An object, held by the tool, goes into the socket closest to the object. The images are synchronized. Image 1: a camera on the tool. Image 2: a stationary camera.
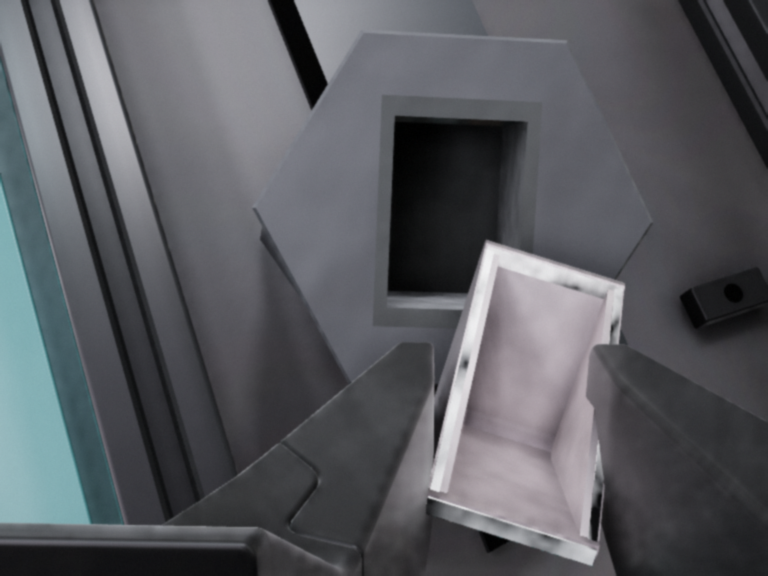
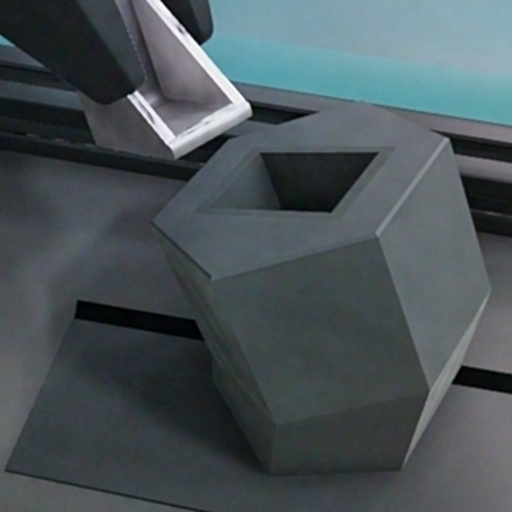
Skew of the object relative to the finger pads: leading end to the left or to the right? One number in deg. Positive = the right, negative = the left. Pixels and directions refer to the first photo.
1
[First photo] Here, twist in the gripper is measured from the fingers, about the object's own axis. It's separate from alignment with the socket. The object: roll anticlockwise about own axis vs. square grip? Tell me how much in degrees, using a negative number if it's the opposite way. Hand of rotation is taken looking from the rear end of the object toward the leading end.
-17
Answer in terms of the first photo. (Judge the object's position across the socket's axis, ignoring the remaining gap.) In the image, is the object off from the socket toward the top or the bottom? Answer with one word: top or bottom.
bottom
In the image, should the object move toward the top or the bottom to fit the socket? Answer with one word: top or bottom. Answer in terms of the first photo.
top
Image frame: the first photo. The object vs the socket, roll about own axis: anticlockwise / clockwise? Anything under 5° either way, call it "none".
Clockwise
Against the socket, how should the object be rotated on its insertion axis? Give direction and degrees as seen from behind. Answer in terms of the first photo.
Anticlockwise 15°
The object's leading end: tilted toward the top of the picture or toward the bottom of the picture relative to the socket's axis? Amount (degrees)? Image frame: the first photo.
0°
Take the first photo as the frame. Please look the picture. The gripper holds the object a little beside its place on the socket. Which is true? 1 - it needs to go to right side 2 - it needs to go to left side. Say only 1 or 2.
2
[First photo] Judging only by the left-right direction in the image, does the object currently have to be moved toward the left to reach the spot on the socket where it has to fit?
Yes
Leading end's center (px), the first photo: [520, 356]
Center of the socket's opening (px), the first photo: [456, 215]
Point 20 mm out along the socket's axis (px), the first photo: [480, 224]
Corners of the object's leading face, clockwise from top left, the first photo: [485, 239], [621, 281], [554, 470], [423, 429]
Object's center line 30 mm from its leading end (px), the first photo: [547, 421]
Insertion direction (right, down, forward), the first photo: [-0.07, -0.14, 0.99]
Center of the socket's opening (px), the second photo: [292, 180]
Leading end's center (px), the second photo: [172, 132]
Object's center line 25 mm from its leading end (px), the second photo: [130, 5]
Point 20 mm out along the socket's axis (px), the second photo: [258, 89]
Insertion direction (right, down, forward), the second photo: [0.36, 0.79, 0.51]
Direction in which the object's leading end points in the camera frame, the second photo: [0.29, 0.86, 0.42]
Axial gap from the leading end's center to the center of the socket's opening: 16 mm
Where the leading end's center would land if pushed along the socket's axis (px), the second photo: [201, 199]
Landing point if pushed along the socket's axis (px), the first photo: [498, 334]
